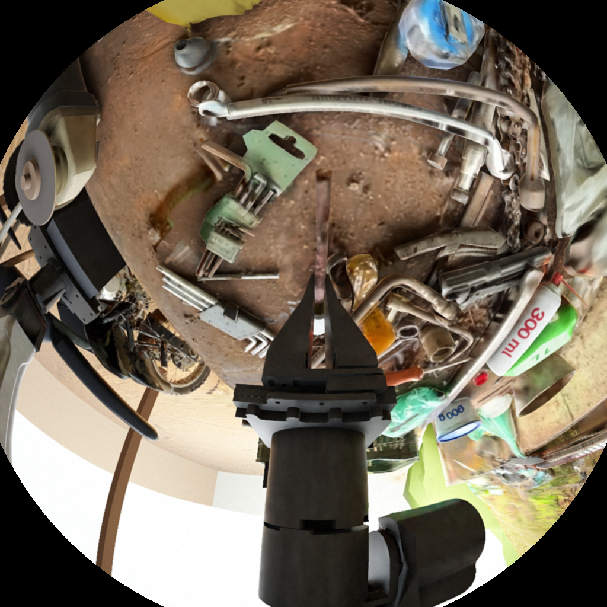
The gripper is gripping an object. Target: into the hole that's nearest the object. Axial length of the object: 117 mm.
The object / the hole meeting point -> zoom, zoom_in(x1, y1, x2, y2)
zoom_in(270, 250, 370, 350)
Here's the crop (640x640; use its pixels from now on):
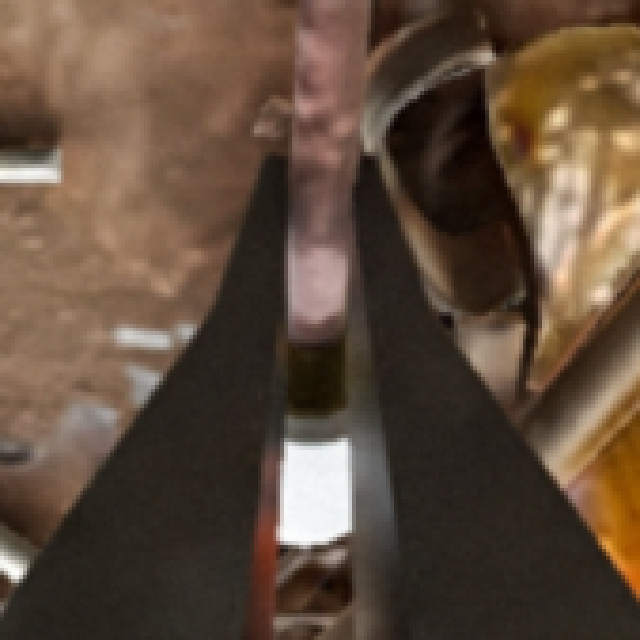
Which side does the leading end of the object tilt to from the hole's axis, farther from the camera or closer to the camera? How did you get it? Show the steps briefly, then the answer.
If it were straight, the object would be seen about 25° from end-on
It's seen about 29° from end-on
Its tail end leans 29 - 25 = 4° farther from the camera, so its leading end points closer to the camera
Answer: Closer
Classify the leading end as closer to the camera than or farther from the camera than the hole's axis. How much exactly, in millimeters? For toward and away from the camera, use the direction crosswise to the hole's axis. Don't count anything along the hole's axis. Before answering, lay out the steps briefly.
Leading end at [313, 325], hole at [311, 363]
Gap along the axis ≈ 1.6 mm
Pushed straight in, it lands at [313, 330]
Its miss has a component of 33.0 px farther from the camera
Scale that way ≈ 7.01 px/mm
Offset = 33.0 / 7.01 = 4.7 mm
Answer: 4.7 mm farther
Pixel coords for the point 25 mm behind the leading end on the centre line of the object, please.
[318, 220]
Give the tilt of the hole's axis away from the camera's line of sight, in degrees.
23
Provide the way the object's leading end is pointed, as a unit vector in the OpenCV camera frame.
[0.03, 0.48, 0.88]
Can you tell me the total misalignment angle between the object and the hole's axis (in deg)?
5
